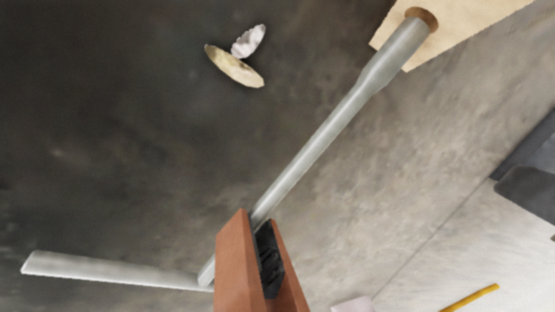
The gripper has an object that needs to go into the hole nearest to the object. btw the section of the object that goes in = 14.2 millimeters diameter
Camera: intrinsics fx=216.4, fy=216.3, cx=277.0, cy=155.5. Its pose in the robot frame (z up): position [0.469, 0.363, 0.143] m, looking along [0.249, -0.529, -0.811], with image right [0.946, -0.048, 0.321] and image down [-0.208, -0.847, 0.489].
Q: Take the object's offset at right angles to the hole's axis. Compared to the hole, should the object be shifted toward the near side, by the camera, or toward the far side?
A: Toward the near side, 3 mm.
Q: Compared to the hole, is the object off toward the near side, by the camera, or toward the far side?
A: Toward the far side, 3 mm.
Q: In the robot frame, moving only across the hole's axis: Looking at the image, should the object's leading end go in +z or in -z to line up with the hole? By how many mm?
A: +z, 2 mm
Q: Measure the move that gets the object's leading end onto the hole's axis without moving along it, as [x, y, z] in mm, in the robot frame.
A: [-1.7, 1.6, 2.2]
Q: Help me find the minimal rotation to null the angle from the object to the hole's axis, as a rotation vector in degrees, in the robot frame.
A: [-1, 0, 0]
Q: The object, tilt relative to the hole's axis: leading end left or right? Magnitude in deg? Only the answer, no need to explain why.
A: Right, 1°
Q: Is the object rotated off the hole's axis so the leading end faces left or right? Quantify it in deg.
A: Right, 1°
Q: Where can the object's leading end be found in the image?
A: [416, 27]
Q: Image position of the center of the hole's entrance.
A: [420, 20]
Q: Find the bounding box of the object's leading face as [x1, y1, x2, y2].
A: [403, 16, 430, 38]
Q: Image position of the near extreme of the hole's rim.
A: [429, 10]
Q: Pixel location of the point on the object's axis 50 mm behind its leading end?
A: [344, 111]
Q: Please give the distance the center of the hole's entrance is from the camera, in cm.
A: 13.5 cm
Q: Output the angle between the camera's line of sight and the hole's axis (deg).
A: 61°
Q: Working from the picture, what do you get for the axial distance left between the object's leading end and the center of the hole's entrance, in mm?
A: 2 mm
